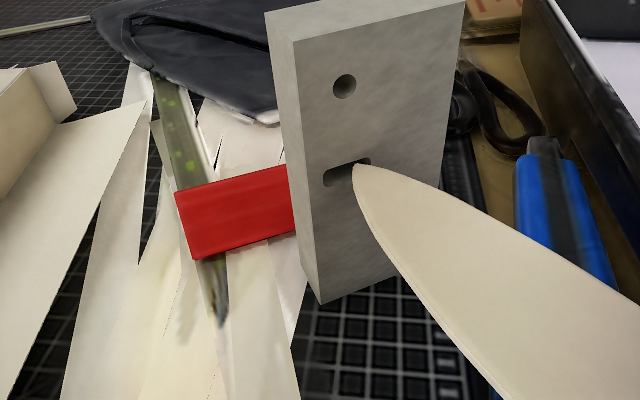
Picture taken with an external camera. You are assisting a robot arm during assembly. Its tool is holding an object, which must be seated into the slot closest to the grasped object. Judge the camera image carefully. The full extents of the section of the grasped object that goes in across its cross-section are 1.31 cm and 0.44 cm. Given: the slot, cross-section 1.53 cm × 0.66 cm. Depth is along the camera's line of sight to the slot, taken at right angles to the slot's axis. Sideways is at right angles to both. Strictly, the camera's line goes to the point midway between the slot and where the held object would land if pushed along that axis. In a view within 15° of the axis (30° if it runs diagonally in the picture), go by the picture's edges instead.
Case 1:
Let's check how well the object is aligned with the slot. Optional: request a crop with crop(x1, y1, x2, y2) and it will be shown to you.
crop(240, 90, 470, 320)
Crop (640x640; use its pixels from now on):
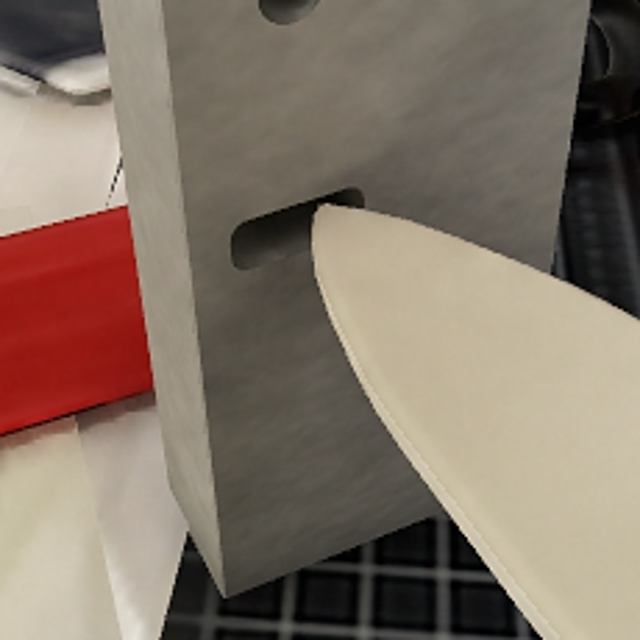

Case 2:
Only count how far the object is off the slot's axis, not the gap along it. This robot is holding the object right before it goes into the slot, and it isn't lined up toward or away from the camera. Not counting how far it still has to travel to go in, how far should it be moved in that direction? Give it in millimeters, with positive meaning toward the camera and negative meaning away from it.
-1 mm

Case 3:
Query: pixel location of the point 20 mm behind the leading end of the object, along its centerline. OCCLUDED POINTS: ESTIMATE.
[417, 299]

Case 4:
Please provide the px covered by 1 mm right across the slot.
9.7

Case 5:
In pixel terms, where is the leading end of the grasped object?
[321, 218]

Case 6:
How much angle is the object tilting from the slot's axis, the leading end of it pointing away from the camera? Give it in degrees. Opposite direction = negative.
12

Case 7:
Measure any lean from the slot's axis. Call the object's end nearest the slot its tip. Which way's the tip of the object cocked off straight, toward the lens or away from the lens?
Away

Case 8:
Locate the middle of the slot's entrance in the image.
[298, 229]

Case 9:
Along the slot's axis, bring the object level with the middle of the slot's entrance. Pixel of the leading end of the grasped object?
[315, 210]

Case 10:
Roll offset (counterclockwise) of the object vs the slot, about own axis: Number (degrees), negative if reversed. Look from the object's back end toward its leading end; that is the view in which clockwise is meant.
8

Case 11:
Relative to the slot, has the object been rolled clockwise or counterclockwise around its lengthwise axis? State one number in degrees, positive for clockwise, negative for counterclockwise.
-8
